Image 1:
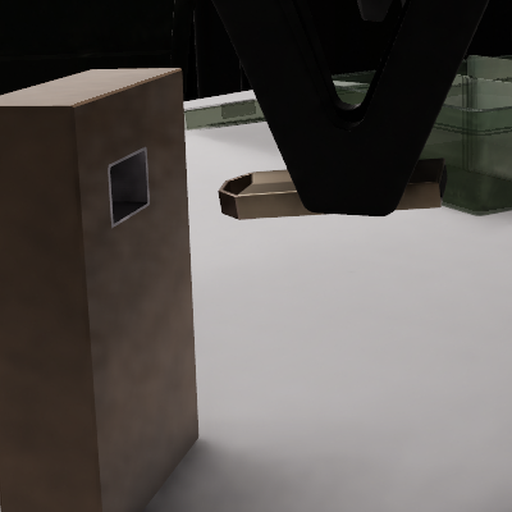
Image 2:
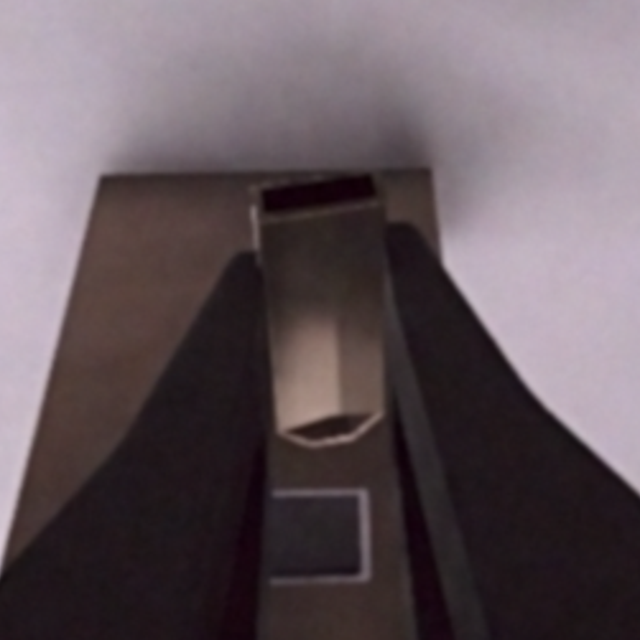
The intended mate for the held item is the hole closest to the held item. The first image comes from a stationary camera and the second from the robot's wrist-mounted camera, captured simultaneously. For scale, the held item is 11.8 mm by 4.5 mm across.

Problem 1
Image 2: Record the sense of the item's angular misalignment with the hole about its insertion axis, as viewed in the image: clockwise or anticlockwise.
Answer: anticlockwise
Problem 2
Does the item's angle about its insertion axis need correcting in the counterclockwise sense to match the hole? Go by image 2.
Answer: No.
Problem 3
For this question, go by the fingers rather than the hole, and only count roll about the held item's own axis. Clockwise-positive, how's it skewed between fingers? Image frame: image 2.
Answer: -8°
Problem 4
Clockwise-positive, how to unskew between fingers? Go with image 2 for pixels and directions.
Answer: +8°
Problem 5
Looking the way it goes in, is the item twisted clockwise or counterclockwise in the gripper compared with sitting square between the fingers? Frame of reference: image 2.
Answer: It's twisted counterclockwise in the gripper.
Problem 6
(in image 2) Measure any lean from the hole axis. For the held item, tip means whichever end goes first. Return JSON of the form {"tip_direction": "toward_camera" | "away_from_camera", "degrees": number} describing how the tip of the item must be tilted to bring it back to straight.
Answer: {"tip_direction": "toward_camera", "degrees": 5}
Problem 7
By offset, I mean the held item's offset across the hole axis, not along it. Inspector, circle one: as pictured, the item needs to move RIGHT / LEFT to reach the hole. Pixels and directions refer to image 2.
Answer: Left
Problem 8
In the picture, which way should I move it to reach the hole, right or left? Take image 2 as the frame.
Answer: left
